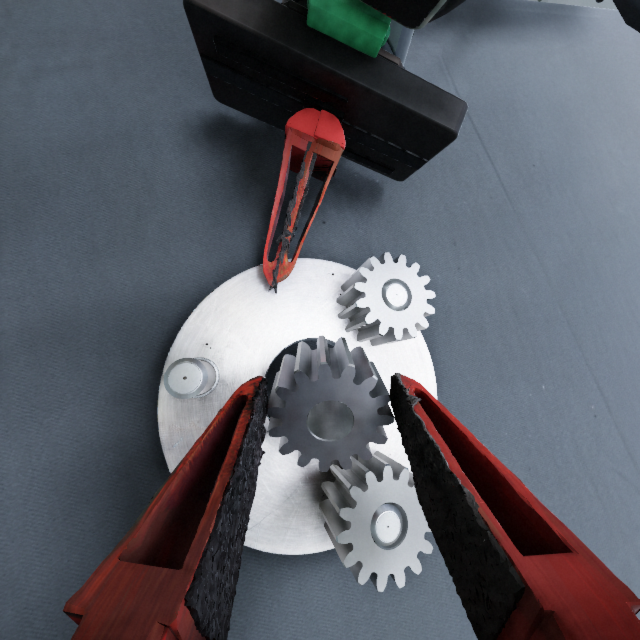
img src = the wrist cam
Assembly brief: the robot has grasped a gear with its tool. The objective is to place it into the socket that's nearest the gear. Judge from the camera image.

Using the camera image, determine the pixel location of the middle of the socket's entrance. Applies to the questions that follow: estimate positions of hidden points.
[316, 390]

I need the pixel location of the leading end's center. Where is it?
[326, 382]

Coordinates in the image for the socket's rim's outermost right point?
[364, 389]

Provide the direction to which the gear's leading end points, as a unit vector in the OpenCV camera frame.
[-0.03, -0.28, 0.96]

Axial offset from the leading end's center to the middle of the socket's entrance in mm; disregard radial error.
Hard to tell from nearly end-on: probably 14 to 28 mm. A side view would help.

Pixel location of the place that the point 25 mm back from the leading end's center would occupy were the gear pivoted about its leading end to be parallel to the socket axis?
[347, 384]

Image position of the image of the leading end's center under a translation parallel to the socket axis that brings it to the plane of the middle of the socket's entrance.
[315, 381]

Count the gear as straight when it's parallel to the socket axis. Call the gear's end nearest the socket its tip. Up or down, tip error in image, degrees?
Up 28°

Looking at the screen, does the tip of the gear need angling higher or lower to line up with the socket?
Lower

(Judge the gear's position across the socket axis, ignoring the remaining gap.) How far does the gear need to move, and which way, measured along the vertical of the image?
4.1 mm toward the bottom

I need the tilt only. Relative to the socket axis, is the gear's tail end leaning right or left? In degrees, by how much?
left, 12°

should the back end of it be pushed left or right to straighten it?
right
